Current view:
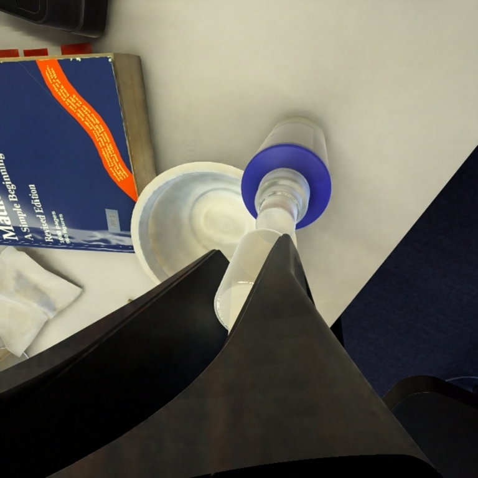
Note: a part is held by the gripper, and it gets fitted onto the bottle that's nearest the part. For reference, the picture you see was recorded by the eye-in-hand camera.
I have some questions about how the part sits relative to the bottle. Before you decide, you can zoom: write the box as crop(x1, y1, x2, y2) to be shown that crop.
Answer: crop(200, 180, 330, 310)
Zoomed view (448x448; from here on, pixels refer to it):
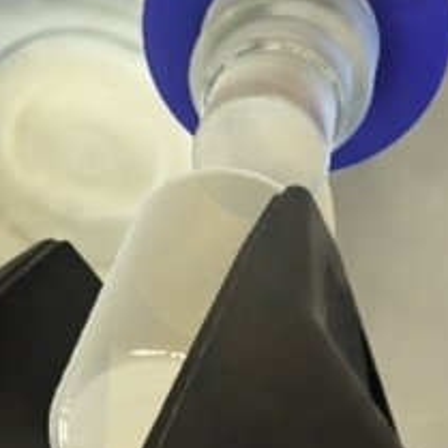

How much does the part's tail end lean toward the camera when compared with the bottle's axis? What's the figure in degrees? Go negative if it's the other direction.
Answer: 0

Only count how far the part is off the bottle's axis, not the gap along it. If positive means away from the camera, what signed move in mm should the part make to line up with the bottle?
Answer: -1.9 mm

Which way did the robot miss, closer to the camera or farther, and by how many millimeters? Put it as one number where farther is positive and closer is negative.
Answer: +1.9 mm
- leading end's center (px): (226, 260)
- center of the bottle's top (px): (258, 160)
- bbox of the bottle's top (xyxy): [190, 95, 328, 222]
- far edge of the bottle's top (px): (243, 220)
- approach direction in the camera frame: [0.20, -0.43, 0.88]
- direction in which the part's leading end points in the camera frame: [0.21, -0.43, 0.88]
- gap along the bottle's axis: 23.2 mm
